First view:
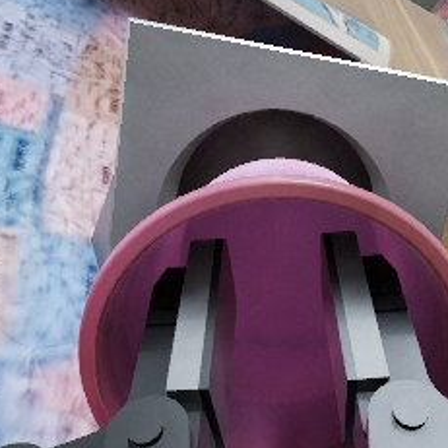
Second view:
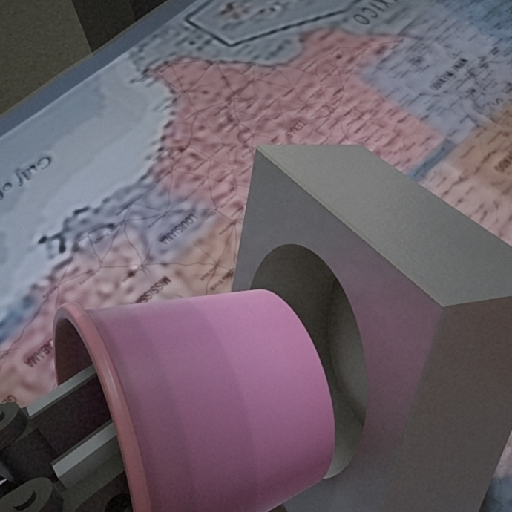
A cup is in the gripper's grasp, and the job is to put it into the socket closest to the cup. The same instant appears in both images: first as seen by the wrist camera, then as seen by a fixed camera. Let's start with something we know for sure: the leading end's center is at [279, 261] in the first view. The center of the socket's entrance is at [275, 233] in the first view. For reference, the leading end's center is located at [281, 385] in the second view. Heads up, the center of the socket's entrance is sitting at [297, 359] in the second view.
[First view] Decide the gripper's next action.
Tilt the cup's back end 7 degrees toward the top of the picture, pivoting on its leading end. Shift the cup 0.11 cm to the left and 0.66 cm toward the top of the picture. Then guide it straight in.
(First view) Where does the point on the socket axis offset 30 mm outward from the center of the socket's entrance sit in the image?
[274, 262]
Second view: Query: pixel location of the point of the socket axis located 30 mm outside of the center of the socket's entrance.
[199, 377]
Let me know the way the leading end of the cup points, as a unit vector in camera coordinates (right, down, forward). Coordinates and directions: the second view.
[0.85, -0.19, 0.49]
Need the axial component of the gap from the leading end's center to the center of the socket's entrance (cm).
0.53
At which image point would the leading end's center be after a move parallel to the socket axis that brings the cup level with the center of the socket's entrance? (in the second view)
[297, 382]
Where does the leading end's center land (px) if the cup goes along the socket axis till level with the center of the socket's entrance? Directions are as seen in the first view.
[279, 256]
